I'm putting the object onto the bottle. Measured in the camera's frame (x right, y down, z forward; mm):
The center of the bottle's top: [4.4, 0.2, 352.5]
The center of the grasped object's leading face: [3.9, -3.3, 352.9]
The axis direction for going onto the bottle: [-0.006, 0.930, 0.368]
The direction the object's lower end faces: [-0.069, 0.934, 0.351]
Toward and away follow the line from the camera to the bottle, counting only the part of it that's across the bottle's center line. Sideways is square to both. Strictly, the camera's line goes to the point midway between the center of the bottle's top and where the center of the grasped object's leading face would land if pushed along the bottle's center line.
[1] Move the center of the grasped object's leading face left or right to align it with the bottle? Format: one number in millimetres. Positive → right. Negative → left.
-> +0.5
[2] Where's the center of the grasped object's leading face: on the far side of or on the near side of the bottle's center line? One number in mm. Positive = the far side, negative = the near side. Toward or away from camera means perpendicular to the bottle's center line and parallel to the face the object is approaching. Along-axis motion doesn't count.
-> +1.6
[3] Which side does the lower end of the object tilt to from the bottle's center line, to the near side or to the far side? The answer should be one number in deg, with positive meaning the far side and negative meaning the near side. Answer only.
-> -1
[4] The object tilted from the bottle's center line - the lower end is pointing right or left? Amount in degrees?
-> Left, 4 deg
